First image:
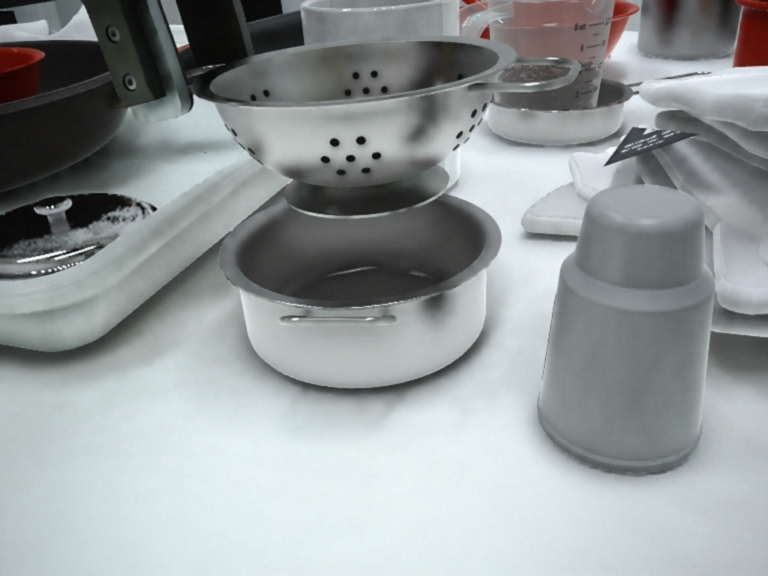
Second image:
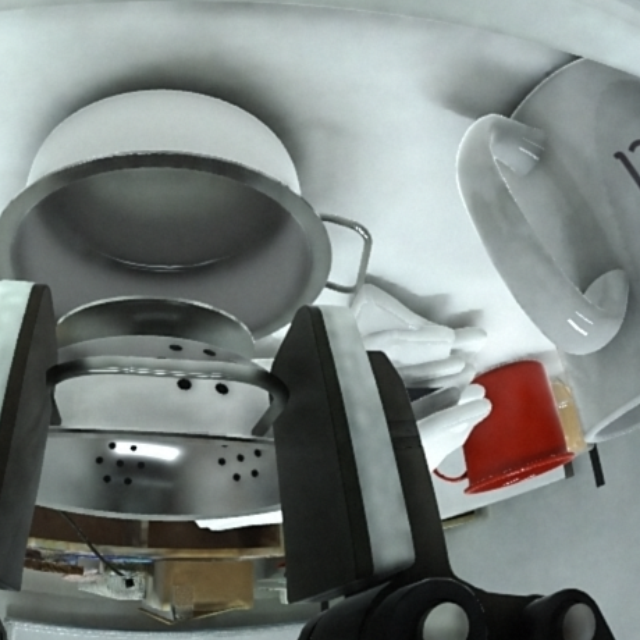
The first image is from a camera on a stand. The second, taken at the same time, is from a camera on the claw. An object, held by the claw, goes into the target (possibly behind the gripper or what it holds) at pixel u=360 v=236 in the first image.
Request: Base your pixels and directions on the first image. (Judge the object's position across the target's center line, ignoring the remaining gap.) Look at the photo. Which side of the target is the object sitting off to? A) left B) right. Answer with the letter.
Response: B
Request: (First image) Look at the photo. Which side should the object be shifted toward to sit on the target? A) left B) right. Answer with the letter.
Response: A
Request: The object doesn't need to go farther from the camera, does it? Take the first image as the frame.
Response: Yes, it does.
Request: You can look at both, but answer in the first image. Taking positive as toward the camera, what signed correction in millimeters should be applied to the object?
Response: -3.0 mm
